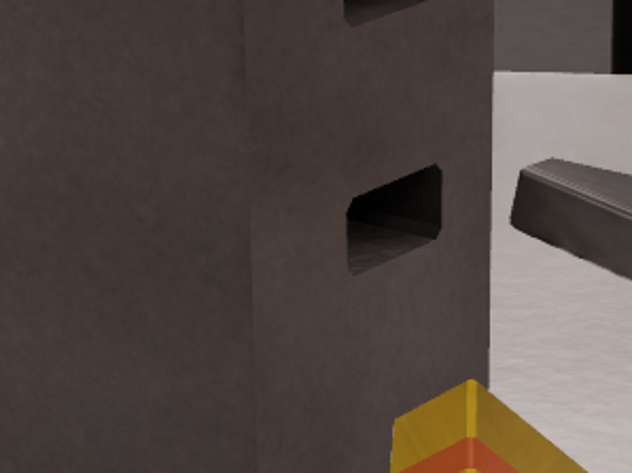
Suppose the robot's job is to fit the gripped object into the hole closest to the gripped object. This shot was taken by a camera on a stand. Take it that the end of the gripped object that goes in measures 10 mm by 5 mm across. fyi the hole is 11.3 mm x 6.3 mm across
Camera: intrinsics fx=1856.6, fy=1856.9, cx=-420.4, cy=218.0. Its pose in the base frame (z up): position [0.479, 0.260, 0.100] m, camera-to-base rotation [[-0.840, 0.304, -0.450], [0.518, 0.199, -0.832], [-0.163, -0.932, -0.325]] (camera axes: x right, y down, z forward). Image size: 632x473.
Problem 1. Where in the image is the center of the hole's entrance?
(395, 219)
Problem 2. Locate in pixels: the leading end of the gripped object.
(524, 190)
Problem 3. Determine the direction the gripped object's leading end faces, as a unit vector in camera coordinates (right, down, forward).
[-0.57, -0.31, 0.76]
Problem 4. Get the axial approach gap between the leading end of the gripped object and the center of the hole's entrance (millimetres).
8.2 mm
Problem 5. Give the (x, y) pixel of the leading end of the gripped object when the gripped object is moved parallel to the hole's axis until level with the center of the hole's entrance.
(423, 170)
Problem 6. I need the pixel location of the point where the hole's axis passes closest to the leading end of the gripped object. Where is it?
(495, 242)
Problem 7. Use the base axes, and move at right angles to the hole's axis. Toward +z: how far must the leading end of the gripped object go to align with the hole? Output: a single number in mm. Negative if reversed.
-2.9
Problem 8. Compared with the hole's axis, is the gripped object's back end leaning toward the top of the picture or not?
No
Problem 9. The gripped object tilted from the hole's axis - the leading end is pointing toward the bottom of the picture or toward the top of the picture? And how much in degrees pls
Up, 6°
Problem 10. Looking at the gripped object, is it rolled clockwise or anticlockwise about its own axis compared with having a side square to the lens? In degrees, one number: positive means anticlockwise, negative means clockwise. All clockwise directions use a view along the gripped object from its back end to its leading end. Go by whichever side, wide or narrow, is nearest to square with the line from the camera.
+20
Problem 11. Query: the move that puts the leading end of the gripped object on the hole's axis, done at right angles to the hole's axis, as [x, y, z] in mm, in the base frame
[3.4, 0.0, -2.9]
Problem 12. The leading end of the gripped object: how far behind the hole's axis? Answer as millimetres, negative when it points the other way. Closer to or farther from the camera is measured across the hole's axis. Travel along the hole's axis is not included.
+1.9
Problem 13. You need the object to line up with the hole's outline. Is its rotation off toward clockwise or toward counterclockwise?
It's off toward clockwise.
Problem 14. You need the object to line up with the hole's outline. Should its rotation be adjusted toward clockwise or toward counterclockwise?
It should be adjusted toward counterclockwise.
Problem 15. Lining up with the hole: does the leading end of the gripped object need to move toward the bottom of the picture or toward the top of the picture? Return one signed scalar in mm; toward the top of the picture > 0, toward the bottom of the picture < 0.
-4.1
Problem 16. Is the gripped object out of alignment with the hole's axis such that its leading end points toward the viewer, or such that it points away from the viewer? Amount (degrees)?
Toward, 5°
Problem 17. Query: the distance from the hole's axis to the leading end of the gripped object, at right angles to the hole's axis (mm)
4.5 mm
